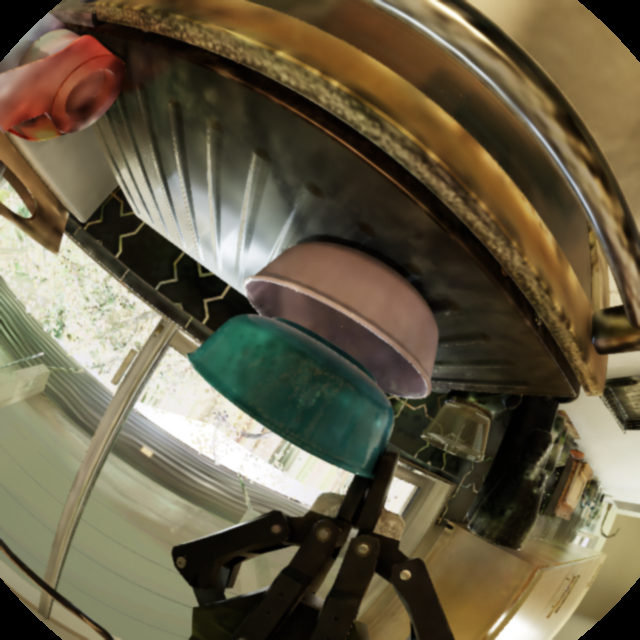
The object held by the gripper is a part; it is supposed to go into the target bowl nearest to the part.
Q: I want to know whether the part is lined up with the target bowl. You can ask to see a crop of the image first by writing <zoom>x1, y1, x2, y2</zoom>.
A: <zoom>230, 250, 560, 580</zoom>
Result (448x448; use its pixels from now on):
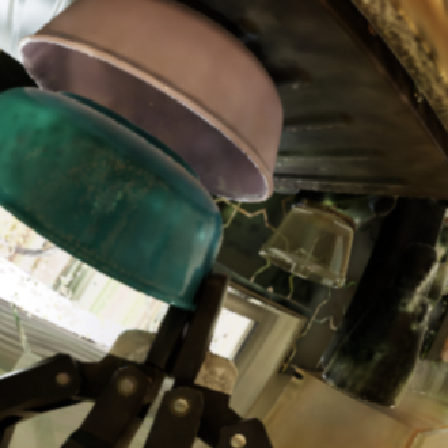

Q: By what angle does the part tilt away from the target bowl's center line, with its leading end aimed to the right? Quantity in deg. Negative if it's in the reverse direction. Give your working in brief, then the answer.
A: Leading end at (126, 140)
30 mm back along its center line: (85, 203)
If it were straight, that would be at (87, 204)
The difference has a component of 1.6 px to the left
At about 2.58 px/mm, that's 1.6 / 2.58 = 0.6 mm
Its rear end leans asin(0.6 / 30) = 1° that way, so its leading end points to the right
Answer: 1

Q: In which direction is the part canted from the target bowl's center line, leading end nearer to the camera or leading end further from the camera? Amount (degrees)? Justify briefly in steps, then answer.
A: If it were straight, the part would be seen about 79° from end-on
It's seen about 80° from end-on
Its rear end leans 80 - 79 = 1° further from the camera, so its leading end points nearer to the camera
Answer: 1° nearer

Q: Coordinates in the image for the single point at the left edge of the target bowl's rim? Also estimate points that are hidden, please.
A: (22, 61)

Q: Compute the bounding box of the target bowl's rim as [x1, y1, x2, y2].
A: [21, 42, 265, 198]

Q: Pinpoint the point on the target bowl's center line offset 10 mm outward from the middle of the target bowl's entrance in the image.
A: (124, 151)

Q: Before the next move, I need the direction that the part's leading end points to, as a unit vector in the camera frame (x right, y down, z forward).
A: [0.53, -0.81, 0.27]

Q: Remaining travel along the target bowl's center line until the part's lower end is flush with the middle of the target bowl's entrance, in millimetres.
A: 5.6 mm

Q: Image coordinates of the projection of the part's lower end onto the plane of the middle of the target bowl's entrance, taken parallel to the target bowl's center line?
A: (133, 128)
